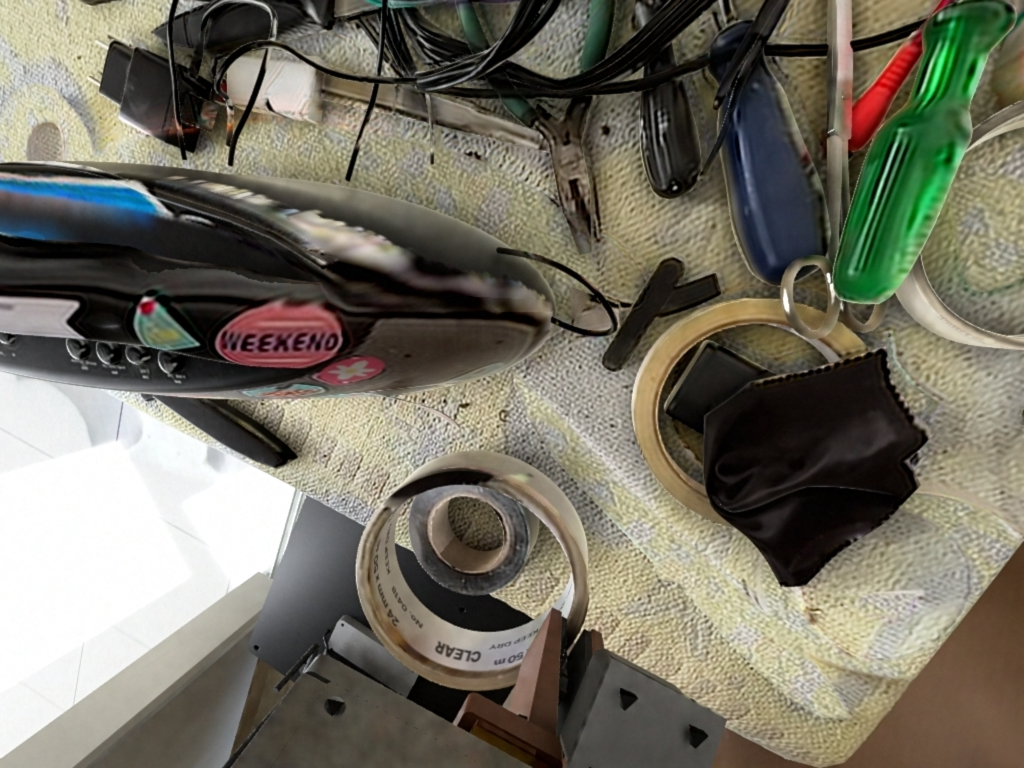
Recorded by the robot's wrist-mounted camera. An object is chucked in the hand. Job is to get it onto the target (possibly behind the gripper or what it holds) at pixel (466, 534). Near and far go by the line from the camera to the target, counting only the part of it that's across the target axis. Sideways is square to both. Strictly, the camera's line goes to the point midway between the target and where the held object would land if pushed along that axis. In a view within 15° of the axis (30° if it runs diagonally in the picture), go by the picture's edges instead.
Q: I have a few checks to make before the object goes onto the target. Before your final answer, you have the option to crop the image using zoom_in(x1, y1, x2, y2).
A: zoom_in(320, 330, 710, 720)
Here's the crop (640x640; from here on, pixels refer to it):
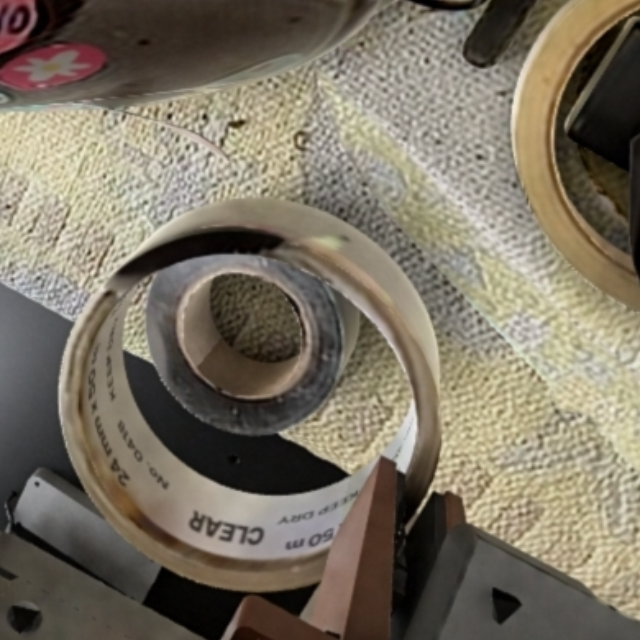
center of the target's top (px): (240, 335)
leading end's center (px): (266, 358)
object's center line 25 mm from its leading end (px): (248, 408)
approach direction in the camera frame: [0.24, -0.17, 0.96]
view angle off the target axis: 34 degrees
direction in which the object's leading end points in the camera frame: [0.12, -0.14, 0.98]
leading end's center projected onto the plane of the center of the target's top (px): (296, 309)
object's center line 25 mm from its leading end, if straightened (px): (236, 410)
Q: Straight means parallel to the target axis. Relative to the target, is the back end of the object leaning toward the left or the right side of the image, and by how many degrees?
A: Toward the right side, 5 degrees
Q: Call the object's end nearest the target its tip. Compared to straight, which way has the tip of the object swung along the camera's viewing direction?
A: Away from the camera
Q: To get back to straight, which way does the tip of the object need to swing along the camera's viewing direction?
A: Toward the camera
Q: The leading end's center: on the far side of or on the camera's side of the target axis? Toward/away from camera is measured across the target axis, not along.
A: camera's side
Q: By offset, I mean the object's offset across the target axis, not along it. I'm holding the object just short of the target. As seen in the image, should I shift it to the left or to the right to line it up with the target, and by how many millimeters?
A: To the left, 10.2 mm
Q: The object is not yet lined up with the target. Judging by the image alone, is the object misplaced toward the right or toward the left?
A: Toward the right
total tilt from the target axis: 7 degrees
